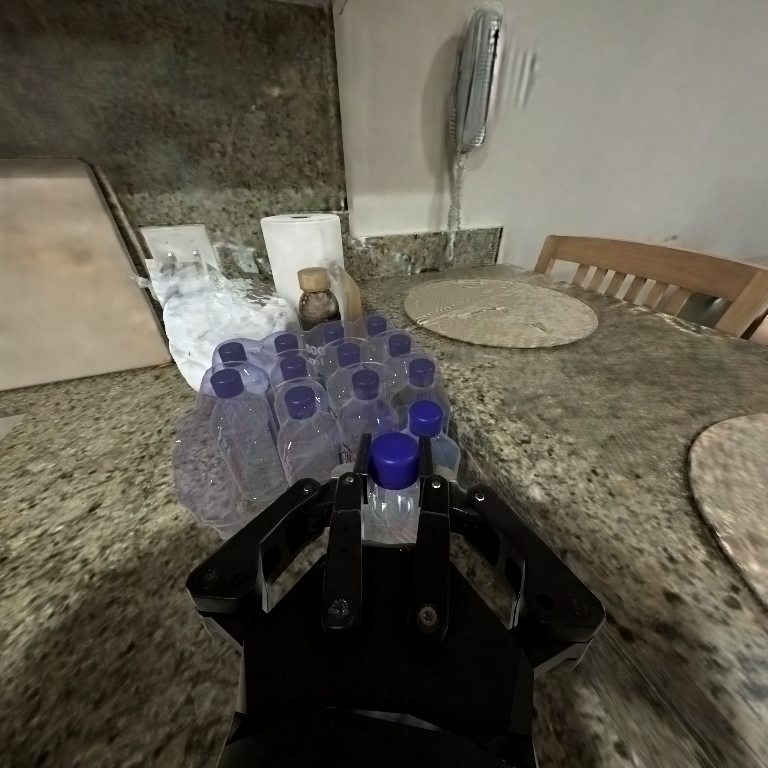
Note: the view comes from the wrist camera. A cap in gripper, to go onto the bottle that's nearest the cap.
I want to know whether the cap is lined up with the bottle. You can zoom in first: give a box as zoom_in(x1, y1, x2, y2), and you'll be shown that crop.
zoom_in(350, 410, 450, 510)
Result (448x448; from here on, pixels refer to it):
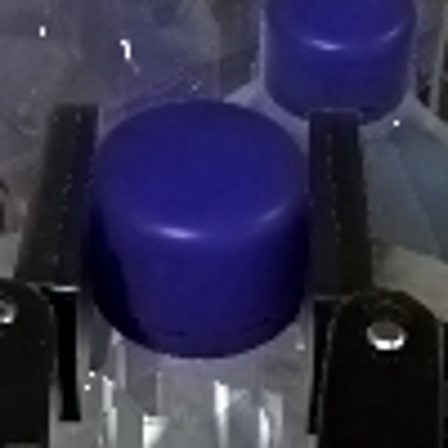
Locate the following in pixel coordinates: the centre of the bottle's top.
(185, 357)
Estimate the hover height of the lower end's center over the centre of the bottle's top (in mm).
18 mm
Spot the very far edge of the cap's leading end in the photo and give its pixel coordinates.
(197, 204)
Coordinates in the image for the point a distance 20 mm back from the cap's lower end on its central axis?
(200, 157)
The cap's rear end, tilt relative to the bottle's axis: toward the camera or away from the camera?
Away
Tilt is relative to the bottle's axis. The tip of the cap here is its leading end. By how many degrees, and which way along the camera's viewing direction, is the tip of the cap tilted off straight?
9° toward the camera
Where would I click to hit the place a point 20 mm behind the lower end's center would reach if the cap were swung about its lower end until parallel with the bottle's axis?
(198, 174)
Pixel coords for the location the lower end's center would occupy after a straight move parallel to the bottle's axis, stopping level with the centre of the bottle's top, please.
(197, 357)
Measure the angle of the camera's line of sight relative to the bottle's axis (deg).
35°
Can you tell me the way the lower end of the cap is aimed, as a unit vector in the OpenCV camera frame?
[0.00, 0.89, 0.45]
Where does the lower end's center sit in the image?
(198, 276)
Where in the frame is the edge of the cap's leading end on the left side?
(89, 274)
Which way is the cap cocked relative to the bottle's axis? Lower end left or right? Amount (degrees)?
Left, 1°
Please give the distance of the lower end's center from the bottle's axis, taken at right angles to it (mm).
2 mm
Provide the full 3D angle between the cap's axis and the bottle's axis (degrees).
9°
